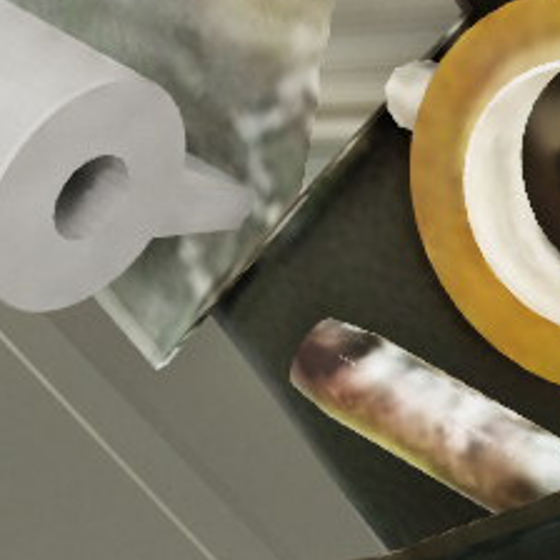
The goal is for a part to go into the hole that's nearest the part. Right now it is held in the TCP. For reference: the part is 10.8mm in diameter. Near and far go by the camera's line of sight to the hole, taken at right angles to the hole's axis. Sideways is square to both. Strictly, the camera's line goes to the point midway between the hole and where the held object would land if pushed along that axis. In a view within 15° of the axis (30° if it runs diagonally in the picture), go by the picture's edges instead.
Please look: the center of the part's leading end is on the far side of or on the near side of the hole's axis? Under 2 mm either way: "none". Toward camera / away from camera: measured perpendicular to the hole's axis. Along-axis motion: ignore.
far side
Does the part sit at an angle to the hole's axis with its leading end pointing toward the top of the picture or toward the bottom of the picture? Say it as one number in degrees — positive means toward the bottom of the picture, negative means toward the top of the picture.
1.1
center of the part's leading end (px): (314,352)
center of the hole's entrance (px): (92,197)
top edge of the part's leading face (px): (335,317)
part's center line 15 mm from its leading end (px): (418,412)
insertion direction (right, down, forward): [-0.84, -0.44, 0.31]
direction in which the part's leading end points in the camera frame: [-0.85, -0.42, 0.31]
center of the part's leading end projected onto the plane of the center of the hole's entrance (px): (100,221)
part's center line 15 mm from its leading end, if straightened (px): (417,414)
